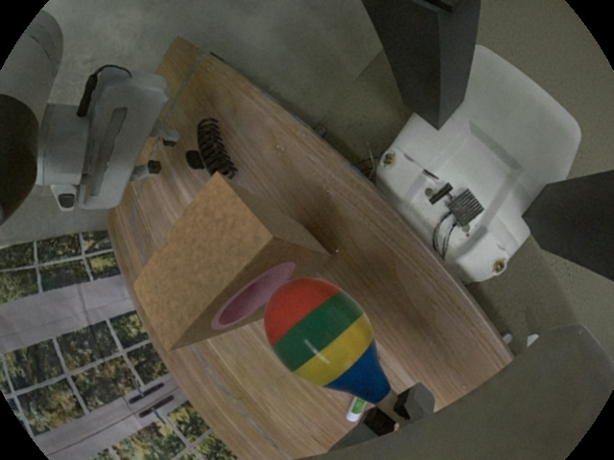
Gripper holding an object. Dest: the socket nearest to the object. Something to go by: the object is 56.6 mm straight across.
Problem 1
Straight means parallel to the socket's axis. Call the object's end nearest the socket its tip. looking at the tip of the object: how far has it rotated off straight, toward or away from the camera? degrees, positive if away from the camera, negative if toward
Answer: +4°

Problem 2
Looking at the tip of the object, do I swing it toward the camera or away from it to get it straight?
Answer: Toward

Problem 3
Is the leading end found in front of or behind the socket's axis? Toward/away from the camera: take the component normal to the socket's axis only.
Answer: in front
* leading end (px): (279, 288)
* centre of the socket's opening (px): (255, 297)
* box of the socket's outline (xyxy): [218, 267, 288, 324]
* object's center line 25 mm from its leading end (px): (305, 318)
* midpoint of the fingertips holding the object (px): (399, 402)
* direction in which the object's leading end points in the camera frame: [-0.66, -0.65, 0.37]
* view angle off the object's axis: 74°
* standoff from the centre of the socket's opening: 8.6 mm
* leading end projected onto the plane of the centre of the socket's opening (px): (270, 278)
